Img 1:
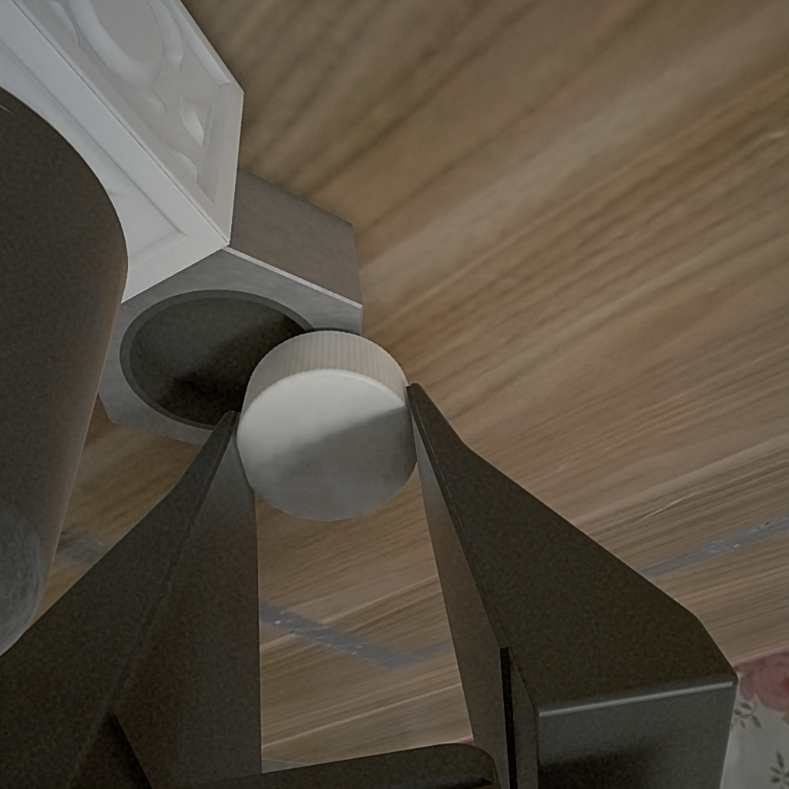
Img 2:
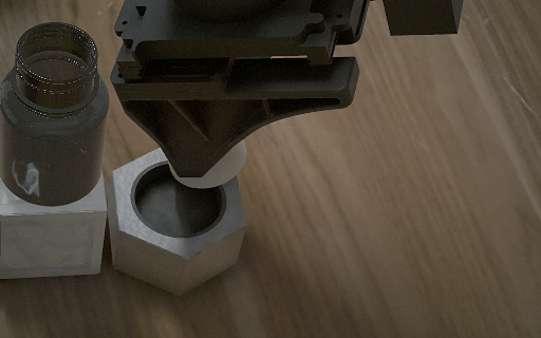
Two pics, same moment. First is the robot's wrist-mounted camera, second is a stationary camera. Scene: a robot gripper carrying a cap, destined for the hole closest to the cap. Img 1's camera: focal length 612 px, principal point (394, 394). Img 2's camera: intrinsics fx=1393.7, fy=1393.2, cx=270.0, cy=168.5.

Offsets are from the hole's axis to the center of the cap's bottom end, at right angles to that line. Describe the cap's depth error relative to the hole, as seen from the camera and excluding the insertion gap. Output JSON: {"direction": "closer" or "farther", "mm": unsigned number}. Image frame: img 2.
{"direction": "farther", "mm": 20}
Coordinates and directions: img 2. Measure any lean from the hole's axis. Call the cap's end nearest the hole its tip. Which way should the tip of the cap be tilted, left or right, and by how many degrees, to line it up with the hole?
Left, 19 degrees
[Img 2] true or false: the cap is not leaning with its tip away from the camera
true
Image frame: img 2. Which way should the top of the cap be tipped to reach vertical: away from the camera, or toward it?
toward
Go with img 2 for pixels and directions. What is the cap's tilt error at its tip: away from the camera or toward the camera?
The tip is off by 2° toward the camera.
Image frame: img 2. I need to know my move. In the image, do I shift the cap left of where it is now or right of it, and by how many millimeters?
Left of it, 10 mm
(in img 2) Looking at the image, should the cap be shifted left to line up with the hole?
Yes
